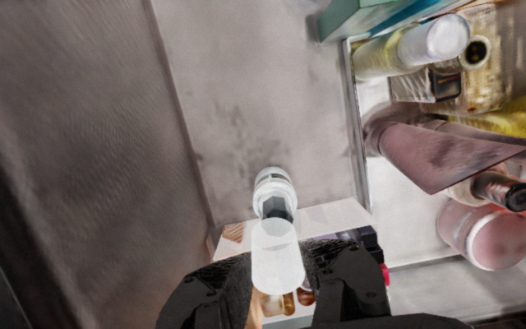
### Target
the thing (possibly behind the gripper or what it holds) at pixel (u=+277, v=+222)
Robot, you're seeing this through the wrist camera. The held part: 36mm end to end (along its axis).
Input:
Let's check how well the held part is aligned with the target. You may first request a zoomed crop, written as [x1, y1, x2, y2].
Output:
[210, 170, 330, 290]
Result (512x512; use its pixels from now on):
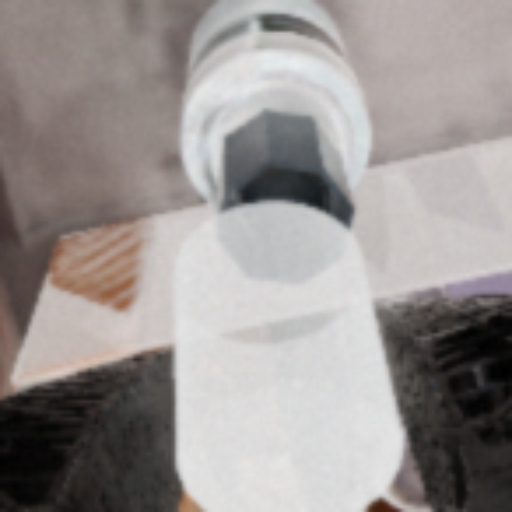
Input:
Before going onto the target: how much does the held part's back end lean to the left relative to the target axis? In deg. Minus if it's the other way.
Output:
-2
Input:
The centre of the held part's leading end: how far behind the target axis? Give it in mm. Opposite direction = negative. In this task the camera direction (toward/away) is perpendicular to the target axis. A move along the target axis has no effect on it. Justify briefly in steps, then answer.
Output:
Leading end at x=268, y=275, target at x=284, y=223
Gap along the axis ≈ 23.0 mm
Pushed straight on, it lands at x=263, y=211
Its miss has a component of 13.2 px toward the viewer
Scale that way ≈ 5.0 px/mm
Offset = 13.2 / 5.0 = 2.6 mm
So: -2.6
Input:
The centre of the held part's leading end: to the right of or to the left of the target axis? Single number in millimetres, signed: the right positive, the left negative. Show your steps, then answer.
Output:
Leading end at x=268, y=275, target at x=284, y=223
Gap along the axis ≈ 23.0 mm
Pushed straight on, it lands at x=263, y=211
Its miss has a component of 20.0 px to the left
Scale that way ≈ 5.48 px/mm
Offset = 20.0 / 5.48 = 3.6 mm
So: -3.6
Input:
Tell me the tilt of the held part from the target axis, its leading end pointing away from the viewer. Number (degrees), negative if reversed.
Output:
-15
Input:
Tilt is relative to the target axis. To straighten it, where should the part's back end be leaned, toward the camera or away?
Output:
It should be leaned toward the camera.
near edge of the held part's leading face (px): x=261, y=201
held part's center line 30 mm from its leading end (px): x=286, y=427
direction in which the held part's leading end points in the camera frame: [-0.05, -0.48, 0.87]
